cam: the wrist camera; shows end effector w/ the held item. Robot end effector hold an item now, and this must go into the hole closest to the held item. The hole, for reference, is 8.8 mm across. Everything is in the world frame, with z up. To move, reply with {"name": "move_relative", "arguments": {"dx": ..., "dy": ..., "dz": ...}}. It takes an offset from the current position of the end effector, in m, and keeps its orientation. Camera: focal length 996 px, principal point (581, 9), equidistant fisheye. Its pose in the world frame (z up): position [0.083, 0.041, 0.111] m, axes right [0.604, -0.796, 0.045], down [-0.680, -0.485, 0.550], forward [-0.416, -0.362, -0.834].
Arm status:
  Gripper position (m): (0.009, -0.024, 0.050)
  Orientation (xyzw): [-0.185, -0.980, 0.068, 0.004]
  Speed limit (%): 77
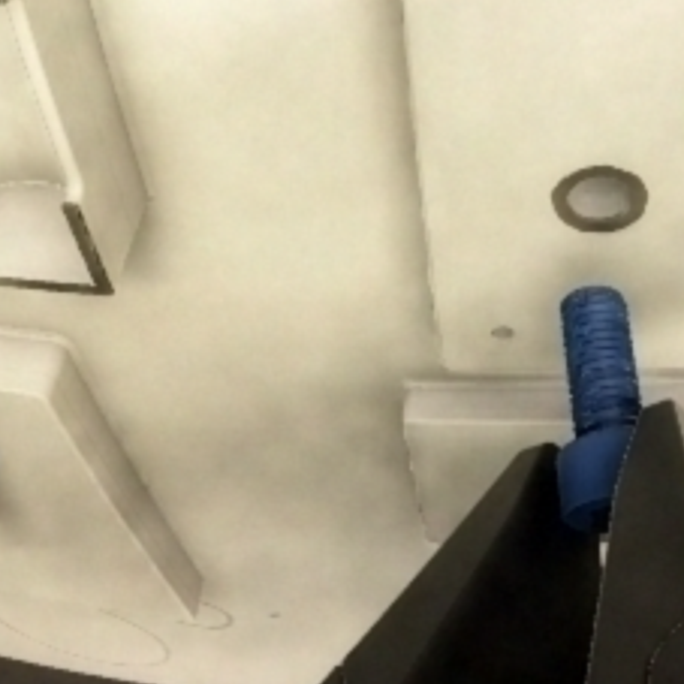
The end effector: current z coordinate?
0.050 m
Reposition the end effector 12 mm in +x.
{"name": "move_relative", "arguments": {"dx": 0.012, "dy": 0.000, "dz": 0.000}}
